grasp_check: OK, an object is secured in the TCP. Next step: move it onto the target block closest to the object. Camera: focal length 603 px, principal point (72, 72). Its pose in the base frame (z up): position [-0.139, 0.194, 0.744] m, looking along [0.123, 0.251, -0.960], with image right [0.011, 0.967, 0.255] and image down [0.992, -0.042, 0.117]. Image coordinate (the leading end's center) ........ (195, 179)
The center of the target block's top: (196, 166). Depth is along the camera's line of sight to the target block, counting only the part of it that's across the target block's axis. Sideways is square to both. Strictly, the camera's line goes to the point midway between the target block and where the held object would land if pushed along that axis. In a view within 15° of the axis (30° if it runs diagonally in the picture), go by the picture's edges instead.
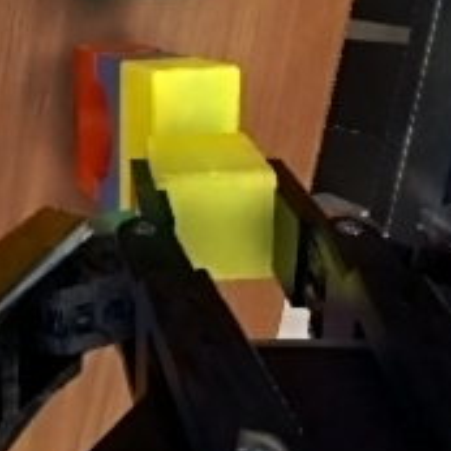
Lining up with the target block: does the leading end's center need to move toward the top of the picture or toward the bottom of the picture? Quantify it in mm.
3.5 mm up
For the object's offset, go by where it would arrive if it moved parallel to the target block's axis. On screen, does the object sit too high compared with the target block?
No
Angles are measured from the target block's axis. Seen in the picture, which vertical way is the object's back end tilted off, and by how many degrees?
Down, 13.4°
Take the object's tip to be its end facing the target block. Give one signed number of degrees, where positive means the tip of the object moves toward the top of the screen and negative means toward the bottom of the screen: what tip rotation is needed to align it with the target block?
-13.4
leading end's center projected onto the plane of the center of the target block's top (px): (183, 172)
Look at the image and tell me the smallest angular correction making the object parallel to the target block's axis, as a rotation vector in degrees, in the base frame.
[-15, -6, 0]
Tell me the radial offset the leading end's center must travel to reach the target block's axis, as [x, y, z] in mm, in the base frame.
[-1.4, 4.1, 0.0]
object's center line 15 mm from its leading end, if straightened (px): (220, 196)
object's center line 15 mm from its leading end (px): (205, 202)
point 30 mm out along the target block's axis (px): (249, 198)
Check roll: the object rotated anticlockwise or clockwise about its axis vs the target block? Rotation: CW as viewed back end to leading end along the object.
anticlockwise
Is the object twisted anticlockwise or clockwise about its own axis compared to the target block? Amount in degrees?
3.8° anticlockwise
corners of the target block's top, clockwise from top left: (152, 69), (241, 65), (237, 256), (151, 267)
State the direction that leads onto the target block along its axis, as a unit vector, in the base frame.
[0.00, 0.00, -1.00]
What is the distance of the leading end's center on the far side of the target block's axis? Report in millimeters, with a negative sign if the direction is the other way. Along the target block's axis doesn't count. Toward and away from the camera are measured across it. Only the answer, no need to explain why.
-2.6
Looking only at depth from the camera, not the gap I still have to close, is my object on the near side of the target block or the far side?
It's on the near side.
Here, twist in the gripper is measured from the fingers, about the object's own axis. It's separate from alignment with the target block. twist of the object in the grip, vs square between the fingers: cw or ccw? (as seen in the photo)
ccw
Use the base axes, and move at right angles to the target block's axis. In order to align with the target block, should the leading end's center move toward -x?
yes
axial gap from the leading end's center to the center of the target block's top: 7.6 mm
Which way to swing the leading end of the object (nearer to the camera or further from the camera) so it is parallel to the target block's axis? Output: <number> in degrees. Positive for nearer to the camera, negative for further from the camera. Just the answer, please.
9.8
